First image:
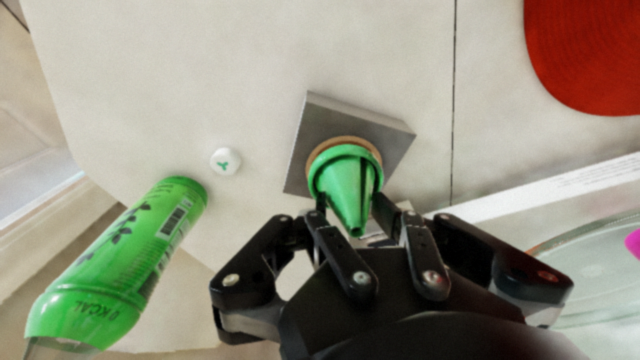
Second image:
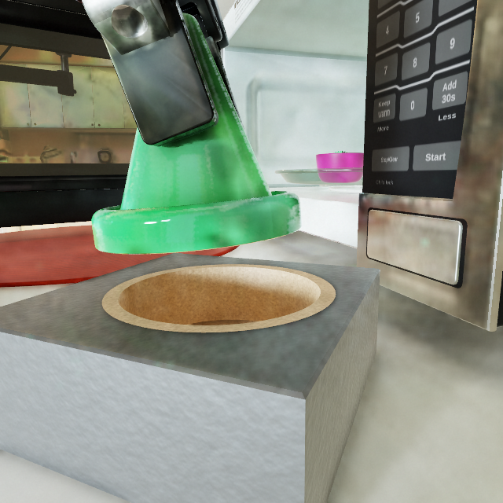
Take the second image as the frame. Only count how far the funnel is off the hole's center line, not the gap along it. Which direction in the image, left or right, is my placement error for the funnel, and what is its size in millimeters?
Left, 6.2 mm
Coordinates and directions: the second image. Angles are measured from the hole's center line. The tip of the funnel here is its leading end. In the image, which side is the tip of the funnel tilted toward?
Right
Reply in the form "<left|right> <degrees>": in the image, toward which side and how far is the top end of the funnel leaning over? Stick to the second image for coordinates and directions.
left 4
